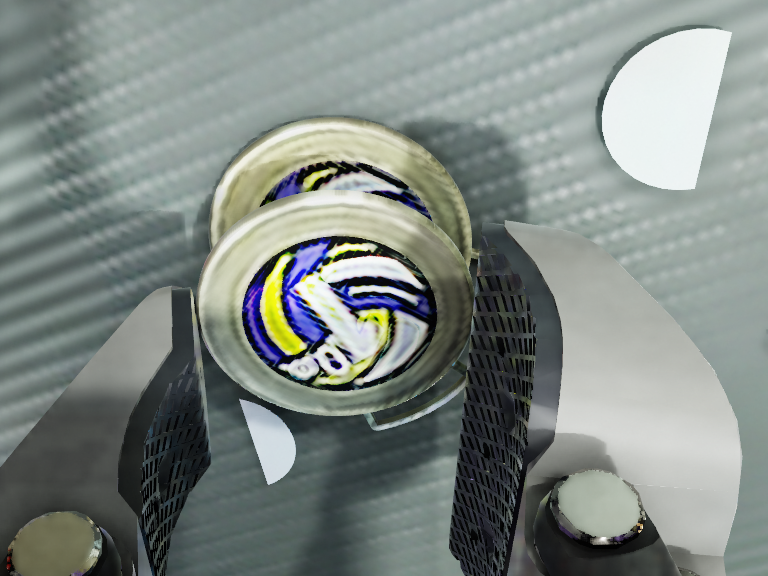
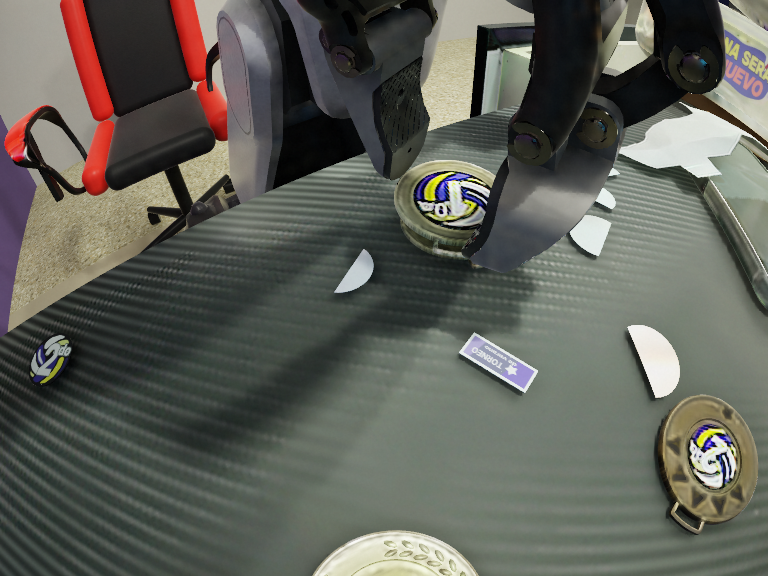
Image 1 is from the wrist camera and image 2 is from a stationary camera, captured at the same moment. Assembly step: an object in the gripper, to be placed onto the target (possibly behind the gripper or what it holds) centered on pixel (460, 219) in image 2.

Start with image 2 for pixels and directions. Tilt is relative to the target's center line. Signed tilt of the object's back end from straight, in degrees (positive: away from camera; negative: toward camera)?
-6°
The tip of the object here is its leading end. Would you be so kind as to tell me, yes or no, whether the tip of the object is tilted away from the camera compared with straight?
Yes
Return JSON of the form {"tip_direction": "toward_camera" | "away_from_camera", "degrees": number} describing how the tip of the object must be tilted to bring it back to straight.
{"tip_direction": "toward_camera", "degrees": 6}
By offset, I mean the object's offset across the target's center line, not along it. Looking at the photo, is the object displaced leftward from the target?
Yes
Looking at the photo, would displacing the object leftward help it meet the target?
No
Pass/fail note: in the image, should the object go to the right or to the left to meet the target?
To the right
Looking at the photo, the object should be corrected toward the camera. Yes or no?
No
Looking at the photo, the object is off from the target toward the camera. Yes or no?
Yes
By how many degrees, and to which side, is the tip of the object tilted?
3° to the left
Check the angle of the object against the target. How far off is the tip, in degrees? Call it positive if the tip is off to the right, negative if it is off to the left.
-3°
